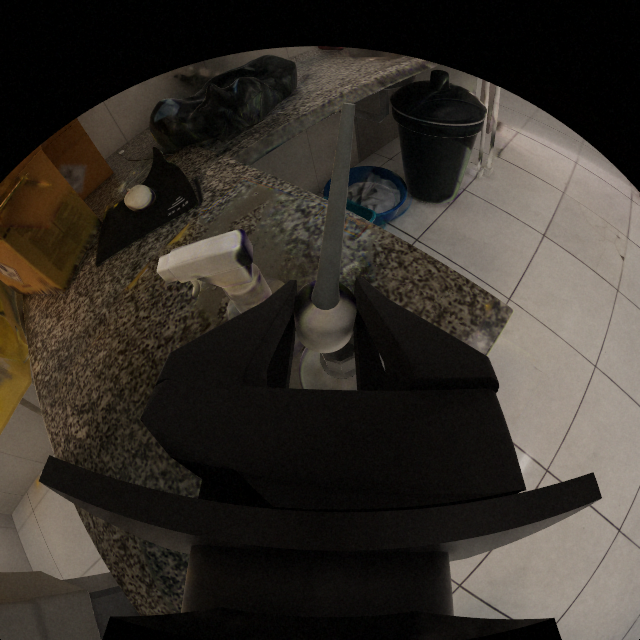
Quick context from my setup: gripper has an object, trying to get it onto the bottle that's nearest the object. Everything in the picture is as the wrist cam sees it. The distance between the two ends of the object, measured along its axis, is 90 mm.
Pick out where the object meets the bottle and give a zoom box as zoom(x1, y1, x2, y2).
zoom(230, 200, 410, 380)
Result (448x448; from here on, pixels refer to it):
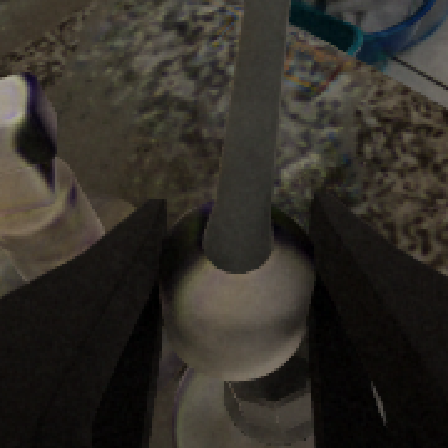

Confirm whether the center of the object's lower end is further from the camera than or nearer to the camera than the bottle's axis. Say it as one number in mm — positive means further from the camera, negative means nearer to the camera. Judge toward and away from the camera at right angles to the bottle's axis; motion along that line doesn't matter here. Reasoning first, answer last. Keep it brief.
Leading end at (234, 316), bottle at (271, 360)
Gap along the axis ≈ 16.9 mm
Pushed straight on, it lands at (247, 354)
Its miss has a component of 12.8 px further from the camera
Scale that way ≈ 4.68 px/mm
Offset = 12.8 / 4.68 = 2.7 mm
So: 2.7

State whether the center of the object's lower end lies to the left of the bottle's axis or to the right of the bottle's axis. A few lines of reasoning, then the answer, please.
Leading end at (234, 316), bottle at (271, 360)
Gap along the axis ≈ 16.9 mm
Pushed straight on, it lands at (247, 354)
Its miss has a component of 21.8 px to the left
Scale that way ≈ 5.14 px/mm
Offset = 21.8 / 5.14 = 4.2 mm
So: left

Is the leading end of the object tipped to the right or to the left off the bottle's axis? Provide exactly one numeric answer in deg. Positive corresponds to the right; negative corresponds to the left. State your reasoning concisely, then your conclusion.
Leading end at (234, 316)
50 mm back along its center line: (244, 123)
If it were straight, that would be at (172, 133)
The difference has a component of 71.3 px to the right
At about 8.21 px/mm, that's 71.3 / 8.21 = 8.7 mm
Its rear end leans asin(8.7 / 50) = 10° that way, so its leading end points to the left
So: -10
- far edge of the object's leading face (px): (217, 257)
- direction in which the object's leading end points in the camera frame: [-0.01, 0.49, 0.87]
